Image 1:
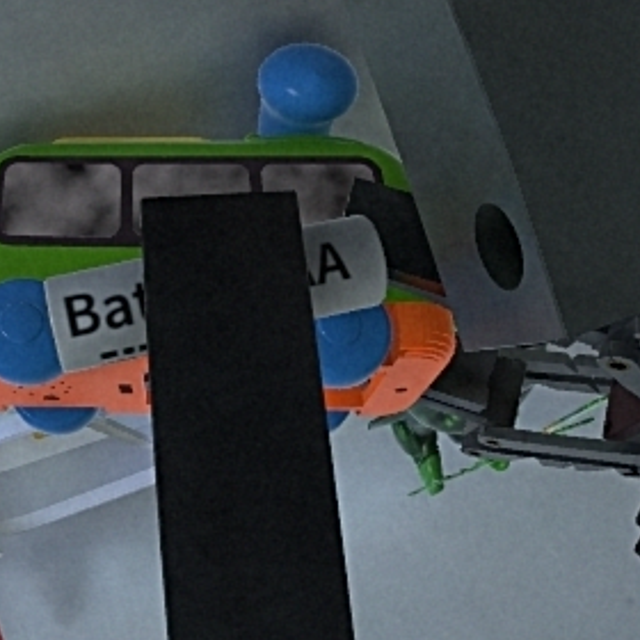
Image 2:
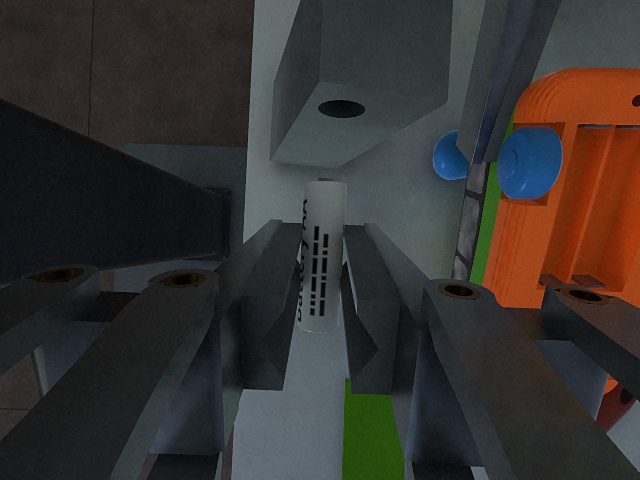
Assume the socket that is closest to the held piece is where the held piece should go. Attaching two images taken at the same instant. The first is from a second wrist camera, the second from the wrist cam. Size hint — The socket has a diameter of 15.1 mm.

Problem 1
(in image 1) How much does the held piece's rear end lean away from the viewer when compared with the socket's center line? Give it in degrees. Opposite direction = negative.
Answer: 2

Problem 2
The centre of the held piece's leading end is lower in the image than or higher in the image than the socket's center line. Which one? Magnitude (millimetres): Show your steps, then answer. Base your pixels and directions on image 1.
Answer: Leading end at (378, 257), socket at (498, 247)
Gap along the axis ≈ 21.7 mm
Pushed straight in, it lands at (497, 221)
Its miss has a component of 24.9 px toward the top of the picture
Scale that way ≈ 6.15 px/mm
Offset = 24.9 / 6.15 = 4.0 mm
=> 4.0 mm higher

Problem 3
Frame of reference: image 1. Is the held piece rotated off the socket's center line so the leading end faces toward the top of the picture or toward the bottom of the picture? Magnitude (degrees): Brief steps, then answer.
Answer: Leading end at (378, 257)
50 mm back along its center line: (53, 326)
If it were straight, that would be at (61, 358)
The difference has a component of 32.9 px toward the top of the picture
At about 6.96 px/mm, that's 32.9 / 6.96 = 4.7 mm
Its rear end leans asin(4.7 / 50) = 5° that way, so its leading end points toward the bottom of the picture
=> 5 deg down

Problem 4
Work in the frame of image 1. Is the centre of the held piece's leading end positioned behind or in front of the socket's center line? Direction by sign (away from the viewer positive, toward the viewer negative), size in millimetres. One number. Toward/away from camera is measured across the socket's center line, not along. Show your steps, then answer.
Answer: Image 1: leading end at (378, 257), socket at (498, 247)
Image 2: leading end at (325, 178), socket at (341, 109)
Let g be the gap along the axis, d the offset away from image 1's camera, and s the offset downward in image 1
s ≈ -4.1 mm
In image 1 it looks 17.9 mm out along the axis: 0.88 g + 0.47 d + 0.01 s = 17.9
In image 2 it looks -3.9 mm across the axis (right is positive): 0.94 d + 0.33 s = -3.9
Solving: g = 21.8 mm, d = -2.7 mm
=> -2.7
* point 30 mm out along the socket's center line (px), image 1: (332, 300)
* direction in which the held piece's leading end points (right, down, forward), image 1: [0.96, -0.21, 0.17]
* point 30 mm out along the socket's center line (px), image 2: (336, 203)
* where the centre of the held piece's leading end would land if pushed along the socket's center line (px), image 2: (329, 112)

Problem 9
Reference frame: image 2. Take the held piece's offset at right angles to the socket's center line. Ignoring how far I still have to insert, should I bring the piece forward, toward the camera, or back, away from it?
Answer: I should bring it forward.

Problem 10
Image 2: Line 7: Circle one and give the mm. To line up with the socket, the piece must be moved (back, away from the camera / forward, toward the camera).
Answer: Forward, toward the camera, 3.0 mm
